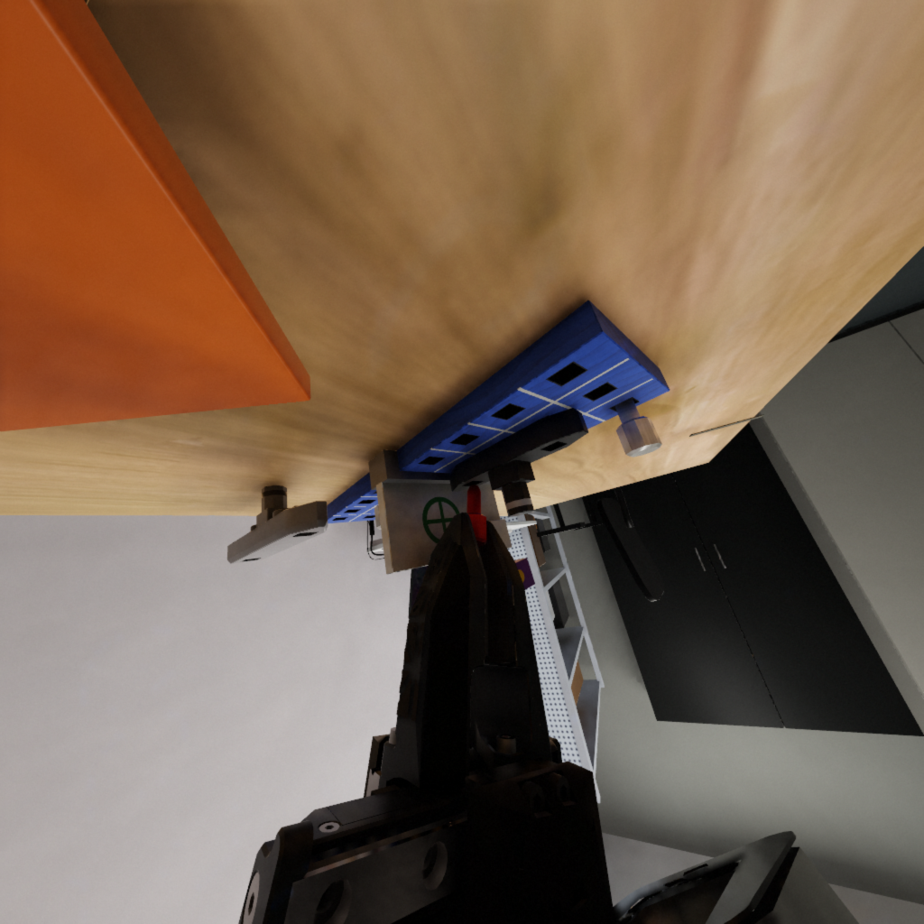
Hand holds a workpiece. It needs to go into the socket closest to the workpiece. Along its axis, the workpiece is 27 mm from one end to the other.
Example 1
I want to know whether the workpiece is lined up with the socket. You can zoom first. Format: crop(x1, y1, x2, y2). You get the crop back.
crop(440, 440, 540, 540)
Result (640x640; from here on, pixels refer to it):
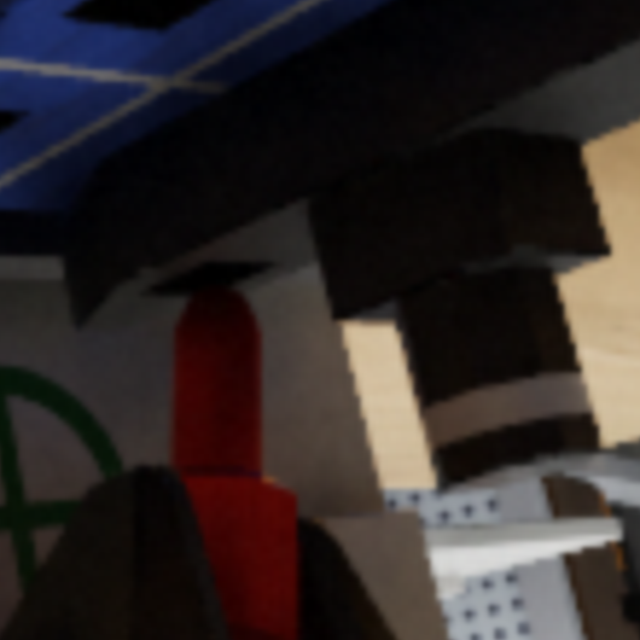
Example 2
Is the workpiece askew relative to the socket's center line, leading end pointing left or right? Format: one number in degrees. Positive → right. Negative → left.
11.7
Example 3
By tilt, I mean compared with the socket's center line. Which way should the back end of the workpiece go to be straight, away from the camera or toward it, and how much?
Away from the camera, 15.8 degrees.
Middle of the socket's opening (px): (208, 278)
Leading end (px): (218, 297)
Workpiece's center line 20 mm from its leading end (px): (215, 563)
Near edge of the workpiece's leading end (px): (216, 280)
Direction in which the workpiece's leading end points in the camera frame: [0.03, -0.84, 0.54]
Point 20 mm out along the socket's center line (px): (269, 551)
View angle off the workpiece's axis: 62.2°
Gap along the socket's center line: 1.6 mm
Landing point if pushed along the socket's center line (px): (213, 276)
